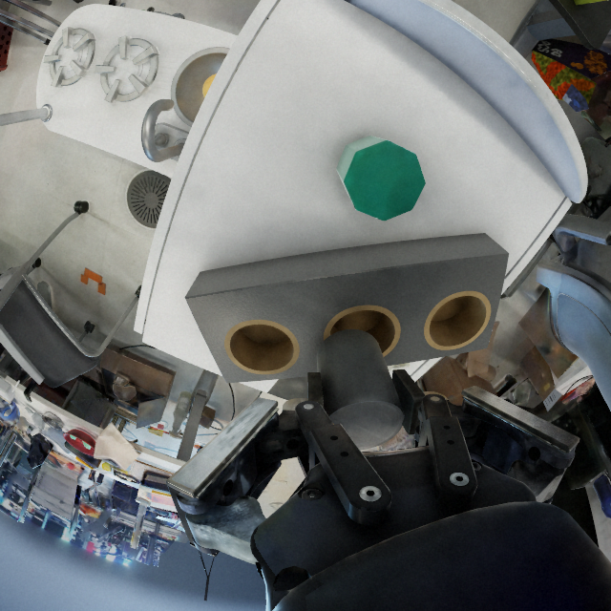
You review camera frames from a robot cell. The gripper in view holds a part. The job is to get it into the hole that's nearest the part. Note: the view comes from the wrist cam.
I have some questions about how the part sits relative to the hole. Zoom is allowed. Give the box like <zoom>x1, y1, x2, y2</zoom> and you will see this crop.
<zoom>250, 240, 490, 480</zoom>
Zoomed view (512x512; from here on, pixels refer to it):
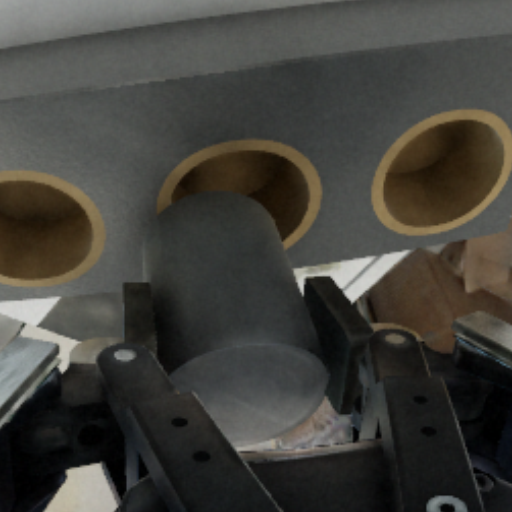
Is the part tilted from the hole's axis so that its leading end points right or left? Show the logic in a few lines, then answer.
Leading end at (210, 245)
50 mm back along its center line: (235, 365)
If it were straight, that would be at (227, 378)
The difference has a component of 9.4 px right
At about 3.9 px/mm, that's 9.4 / 3.9 = 2.4 mm
Its tail end leans asin(2.4 / 50) = 3° that way, so its leading end points left
Answer: Left
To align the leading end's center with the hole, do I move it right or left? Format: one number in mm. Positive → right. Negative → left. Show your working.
Leading end at (210, 245), hole at (240, 207)
Gap along the axis ≈ 4.6 mm
Pushed straight in, it lands at (208, 235)
Its miss has a component of 35.6 px left
Scale that way ≈ 3.19 px/mm
Offset = 35.6 / 3.19 = 11.2 mm
Answer: 11.2
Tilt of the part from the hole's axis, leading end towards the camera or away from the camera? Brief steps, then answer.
Leading end at (210, 245)
50 mm back along its center line: (235, 365)
If it were straight, that would be at (227, 378)
The difference has a component of 10.6 px towards the camera
At about 2.09 px/mm, that's 10.6 / 2.09 = 5.1 mm
Its tail end leans asin(5.1 / 50) = 6° that way, so its leading end points away from the camera
Answer: Away
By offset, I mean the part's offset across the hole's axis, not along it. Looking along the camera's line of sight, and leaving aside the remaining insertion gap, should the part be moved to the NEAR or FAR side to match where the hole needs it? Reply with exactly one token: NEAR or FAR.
NEAR
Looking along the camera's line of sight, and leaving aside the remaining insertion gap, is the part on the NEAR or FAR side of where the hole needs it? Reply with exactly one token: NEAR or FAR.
FAR
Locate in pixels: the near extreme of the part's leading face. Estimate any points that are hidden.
(199, 190)
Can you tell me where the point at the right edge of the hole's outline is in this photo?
(310, 194)
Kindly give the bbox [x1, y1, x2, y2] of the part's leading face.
[142, 188, 276, 295]
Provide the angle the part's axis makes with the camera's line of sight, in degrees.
39
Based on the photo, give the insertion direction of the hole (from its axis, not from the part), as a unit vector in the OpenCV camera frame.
[0.01, -0.58, 0.82]
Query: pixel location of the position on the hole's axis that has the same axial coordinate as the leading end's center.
(242, 217)
